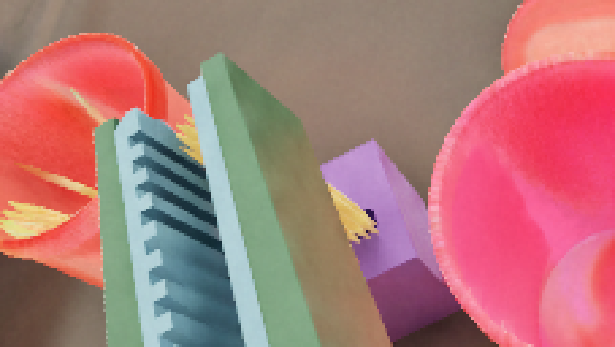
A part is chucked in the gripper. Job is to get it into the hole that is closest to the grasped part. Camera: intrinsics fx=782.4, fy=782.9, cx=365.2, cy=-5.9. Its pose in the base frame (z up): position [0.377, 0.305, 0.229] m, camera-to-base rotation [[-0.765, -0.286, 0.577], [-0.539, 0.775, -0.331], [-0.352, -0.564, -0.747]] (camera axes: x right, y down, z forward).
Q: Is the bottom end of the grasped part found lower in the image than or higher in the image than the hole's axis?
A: lower
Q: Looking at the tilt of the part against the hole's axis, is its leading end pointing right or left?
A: right
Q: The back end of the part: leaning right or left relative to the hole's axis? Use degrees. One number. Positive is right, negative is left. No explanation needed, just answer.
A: -3
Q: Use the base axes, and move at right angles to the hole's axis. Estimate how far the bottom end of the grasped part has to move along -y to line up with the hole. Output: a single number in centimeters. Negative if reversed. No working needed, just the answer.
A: 0.1
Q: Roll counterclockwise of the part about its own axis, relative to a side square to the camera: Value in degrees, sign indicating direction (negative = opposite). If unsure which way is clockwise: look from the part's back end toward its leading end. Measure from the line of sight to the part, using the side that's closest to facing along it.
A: -32
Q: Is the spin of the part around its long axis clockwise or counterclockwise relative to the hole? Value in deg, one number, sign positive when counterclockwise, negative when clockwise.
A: 1
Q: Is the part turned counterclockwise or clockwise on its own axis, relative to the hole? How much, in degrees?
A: 1° counterclockwise
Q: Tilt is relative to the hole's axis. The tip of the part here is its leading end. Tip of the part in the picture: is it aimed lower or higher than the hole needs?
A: higher
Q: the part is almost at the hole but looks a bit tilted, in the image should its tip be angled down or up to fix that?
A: its tip should be angled down.
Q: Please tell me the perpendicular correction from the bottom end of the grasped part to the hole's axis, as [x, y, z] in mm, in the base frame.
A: [4.7, -1.0, 0.0]
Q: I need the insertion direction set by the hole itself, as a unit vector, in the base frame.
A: [0.00, 0.00, -1.00]
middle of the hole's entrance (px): (351, 229)
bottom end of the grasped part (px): (360, 238)
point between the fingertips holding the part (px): (205, 129)
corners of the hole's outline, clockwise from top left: (323, 229), (371, 206), (379, 229), (330, 252)
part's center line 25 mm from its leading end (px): (302, 199)
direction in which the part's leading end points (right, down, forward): [0.41, 0.52, 0.75]
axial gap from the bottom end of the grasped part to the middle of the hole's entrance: 0.3 cm
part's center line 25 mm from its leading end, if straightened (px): (310, 192)
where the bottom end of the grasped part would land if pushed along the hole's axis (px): (365, 244)
